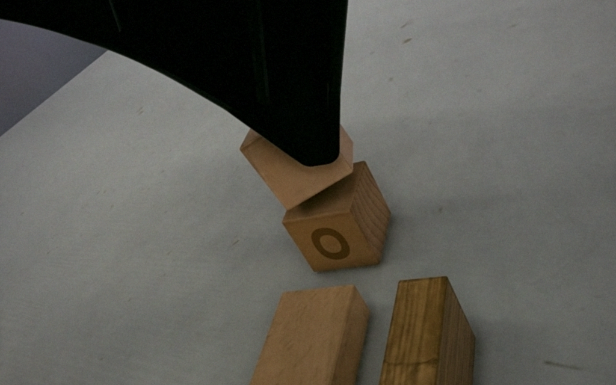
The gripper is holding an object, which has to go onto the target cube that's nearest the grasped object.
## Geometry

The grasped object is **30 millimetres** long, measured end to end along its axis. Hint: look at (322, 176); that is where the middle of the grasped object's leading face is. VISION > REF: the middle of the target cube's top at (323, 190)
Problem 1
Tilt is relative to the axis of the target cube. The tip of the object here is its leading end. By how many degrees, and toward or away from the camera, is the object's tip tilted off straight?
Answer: 13 degrees, toward the camera.
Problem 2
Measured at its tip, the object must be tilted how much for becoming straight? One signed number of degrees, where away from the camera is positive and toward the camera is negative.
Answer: +13°
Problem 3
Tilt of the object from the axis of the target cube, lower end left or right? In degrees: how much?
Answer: Right, 6°
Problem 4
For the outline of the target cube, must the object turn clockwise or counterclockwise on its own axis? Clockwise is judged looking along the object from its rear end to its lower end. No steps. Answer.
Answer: Clockwise
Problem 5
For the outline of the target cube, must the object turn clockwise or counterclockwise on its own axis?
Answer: Clockwise
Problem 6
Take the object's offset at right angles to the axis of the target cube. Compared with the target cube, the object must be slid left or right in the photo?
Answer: Left
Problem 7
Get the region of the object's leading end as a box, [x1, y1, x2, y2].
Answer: [287, 143, 354, 212]
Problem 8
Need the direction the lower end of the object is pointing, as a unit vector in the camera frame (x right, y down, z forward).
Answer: [0.57, 0.76, 0.31]
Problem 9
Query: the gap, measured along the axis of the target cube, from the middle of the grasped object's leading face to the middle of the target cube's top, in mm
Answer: 5 mm
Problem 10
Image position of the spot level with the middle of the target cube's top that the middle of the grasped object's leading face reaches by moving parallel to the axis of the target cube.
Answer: (327, 186)
